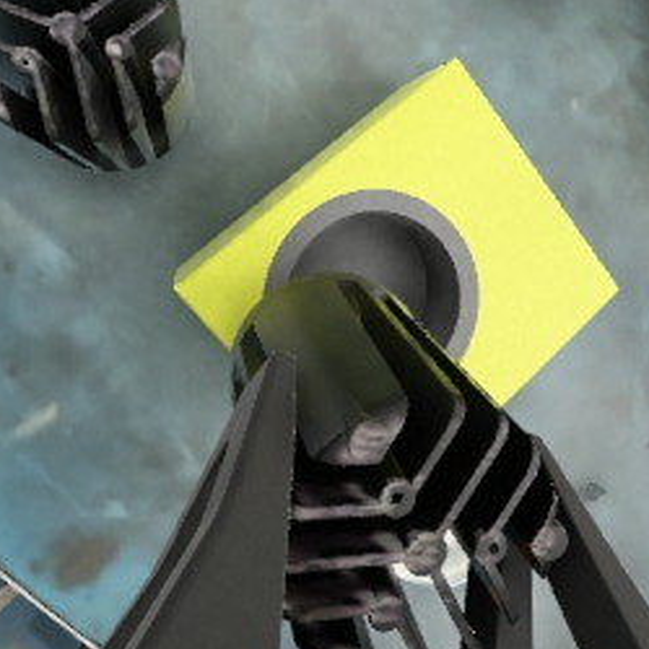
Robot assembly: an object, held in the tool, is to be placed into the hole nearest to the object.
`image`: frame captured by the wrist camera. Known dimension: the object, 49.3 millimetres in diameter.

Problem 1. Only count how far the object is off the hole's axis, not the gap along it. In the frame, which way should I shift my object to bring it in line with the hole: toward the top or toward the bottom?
top

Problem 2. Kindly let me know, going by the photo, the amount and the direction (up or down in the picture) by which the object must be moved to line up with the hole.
Up, 14.2 mm

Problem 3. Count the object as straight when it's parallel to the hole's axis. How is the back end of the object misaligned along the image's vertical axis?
Tilted down

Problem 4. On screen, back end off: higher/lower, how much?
Lower, 6°

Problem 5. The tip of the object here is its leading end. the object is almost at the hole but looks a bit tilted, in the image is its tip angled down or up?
its tip is angled up.

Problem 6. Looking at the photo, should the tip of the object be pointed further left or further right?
It should be pointed further left.

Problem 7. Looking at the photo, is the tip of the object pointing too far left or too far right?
It's pointing too far right.

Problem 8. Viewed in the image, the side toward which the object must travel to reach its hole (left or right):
Right

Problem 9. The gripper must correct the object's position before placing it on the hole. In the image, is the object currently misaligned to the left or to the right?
To the left
